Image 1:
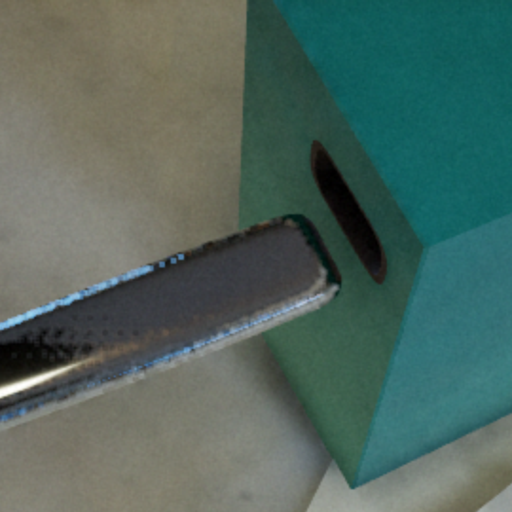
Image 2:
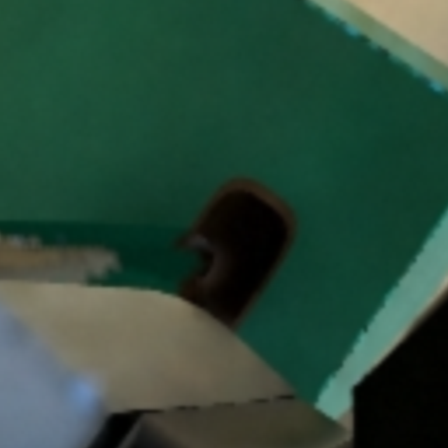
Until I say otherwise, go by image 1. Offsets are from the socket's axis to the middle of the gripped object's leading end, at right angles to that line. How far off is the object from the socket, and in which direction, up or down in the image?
4.0 mm down
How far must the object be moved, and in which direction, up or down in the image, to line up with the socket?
4.0 mm up
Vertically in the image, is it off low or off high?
Low
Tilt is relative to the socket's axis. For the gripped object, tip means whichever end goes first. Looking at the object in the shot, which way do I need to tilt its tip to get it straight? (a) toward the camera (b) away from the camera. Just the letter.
b
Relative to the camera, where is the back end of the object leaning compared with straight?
Away from the camera
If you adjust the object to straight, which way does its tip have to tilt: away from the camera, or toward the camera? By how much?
Away from the camera, 5 degrees
